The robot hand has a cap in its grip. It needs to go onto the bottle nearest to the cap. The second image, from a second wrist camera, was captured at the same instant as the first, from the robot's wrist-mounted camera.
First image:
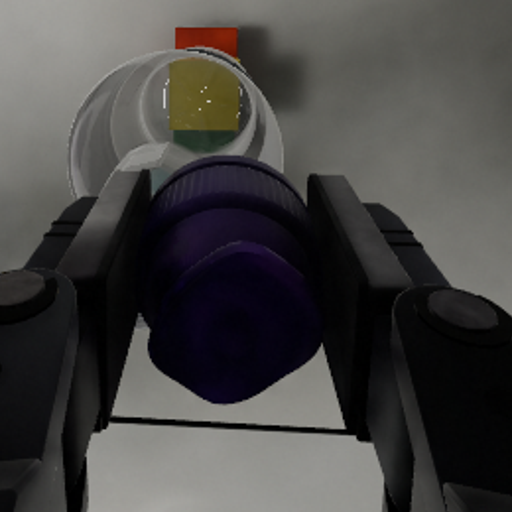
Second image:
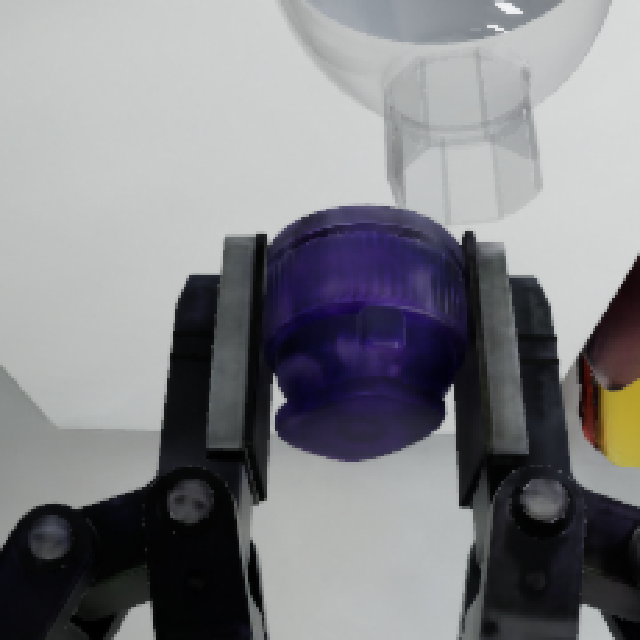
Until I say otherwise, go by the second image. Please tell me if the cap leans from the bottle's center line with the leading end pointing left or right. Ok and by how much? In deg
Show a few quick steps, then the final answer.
Leading end at (364, 266)
20 mm back along its center line: (364, 379)
If it were straight, that would be at (365, 384)
The difference has a component of 0.5 px right
At about 6.76 px/mm, that's 0.5 / 6.76 = 0.1 mm
Its back end leans asin(0.1 / 20) = 0° that way
So: 0 degrees
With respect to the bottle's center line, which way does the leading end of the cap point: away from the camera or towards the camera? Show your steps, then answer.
If it were straight, the cap would be seen about 61° from end-on
It's seen about 55° from end-on
Its back end leans 61 - 55 = 6° towards the camera, so its leading end points away from the camera
So: away
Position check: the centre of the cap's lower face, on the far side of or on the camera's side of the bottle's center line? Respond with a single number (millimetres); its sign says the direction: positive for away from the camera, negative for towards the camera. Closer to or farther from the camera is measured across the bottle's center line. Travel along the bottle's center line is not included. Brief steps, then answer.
The second image: leading end at (364, 266), bottle at (466, 184)
The first image: leading end at (227, 234), bottle at (150, 219)
Let g be the gap along the axis, d the offset away from the second image's camera, and s the offset to the right in the second image
s ≈ -17.2 mm
In the second image it looks 11.5 mm out along the axis: 0.83 g + 0.55 d + 0.04 s = 11.5
In the first image it looks -3.0 mm out along the axis: 0.37 g - 0.82 d + 0.43 s = -3.0
Solving: g = 14.0 mm, d = 1.0 mm
So: 1.0
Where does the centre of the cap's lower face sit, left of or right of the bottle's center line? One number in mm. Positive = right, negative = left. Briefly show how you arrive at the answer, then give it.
Leading end at (364, 266), bottle at (466, 184)
Gap along the axis ≈ 14.0 mm
Pushed straight on, it lands at (363, 192)
Its miss has a component of 103.7 px left
Scale that way ≈ 6.04 px/mm
Offset = 103.7 / 6.04 = 17.2 mm
So: -17.2
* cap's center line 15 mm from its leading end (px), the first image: (228, 279)
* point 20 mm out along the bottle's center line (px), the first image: (133, 258)
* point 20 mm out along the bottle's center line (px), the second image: (475, 292)
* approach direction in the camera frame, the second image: [0.01, -0.90, 0.44]
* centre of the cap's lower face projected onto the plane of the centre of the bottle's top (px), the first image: (227, 209)
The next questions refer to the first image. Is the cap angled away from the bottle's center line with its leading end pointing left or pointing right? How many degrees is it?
1 degree left
